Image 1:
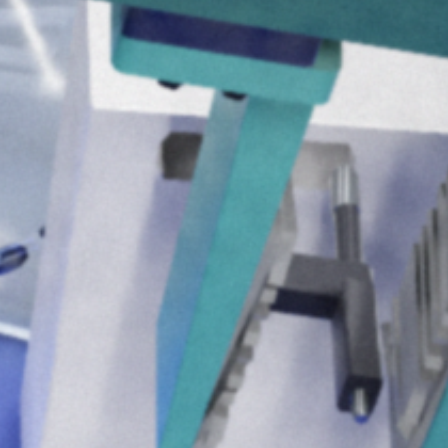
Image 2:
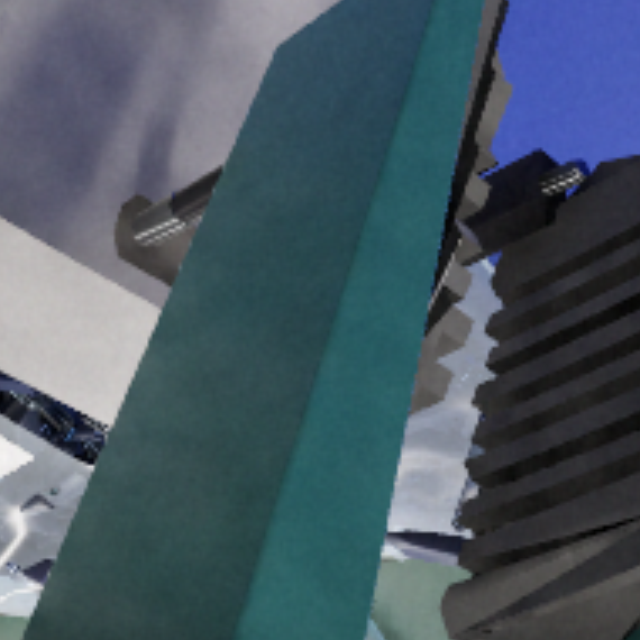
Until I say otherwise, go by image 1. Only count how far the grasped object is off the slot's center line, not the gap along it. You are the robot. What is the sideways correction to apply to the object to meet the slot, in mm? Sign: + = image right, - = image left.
-3.1 mm

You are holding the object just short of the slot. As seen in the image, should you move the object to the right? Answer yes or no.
No

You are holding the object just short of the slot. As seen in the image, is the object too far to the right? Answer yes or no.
Yes

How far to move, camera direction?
2.5 mm away from the camera.

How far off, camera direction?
2.5 mm too close to the camera.

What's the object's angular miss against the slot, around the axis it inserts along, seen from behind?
6.0 degrees clockwise

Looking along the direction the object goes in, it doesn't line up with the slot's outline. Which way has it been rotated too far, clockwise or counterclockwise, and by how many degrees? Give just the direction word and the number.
clockwise 6.0
